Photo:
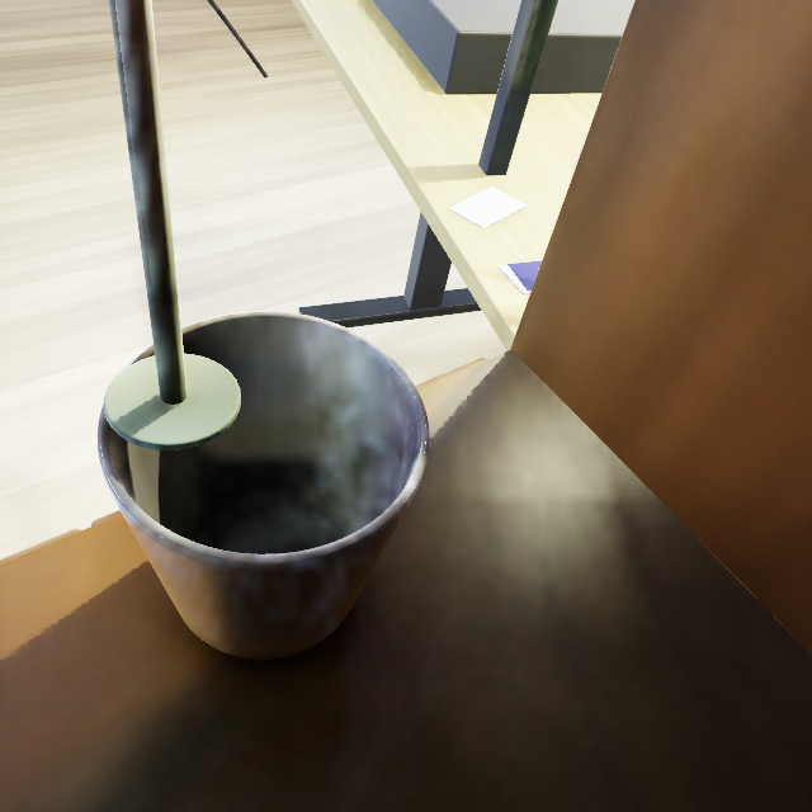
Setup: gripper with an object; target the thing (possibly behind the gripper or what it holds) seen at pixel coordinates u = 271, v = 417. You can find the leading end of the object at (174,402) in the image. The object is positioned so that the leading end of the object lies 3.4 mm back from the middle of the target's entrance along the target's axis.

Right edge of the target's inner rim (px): (417,408)
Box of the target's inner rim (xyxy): [108, 315, 421, 553]
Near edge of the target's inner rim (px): (286,552)
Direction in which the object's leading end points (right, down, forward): [-0.15, 0.70, 0.70]
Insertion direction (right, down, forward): [-0.16, 0.66, 0.74]
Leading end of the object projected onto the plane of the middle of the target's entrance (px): (176,413)

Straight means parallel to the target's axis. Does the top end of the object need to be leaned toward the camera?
Yes

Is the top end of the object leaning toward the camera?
No
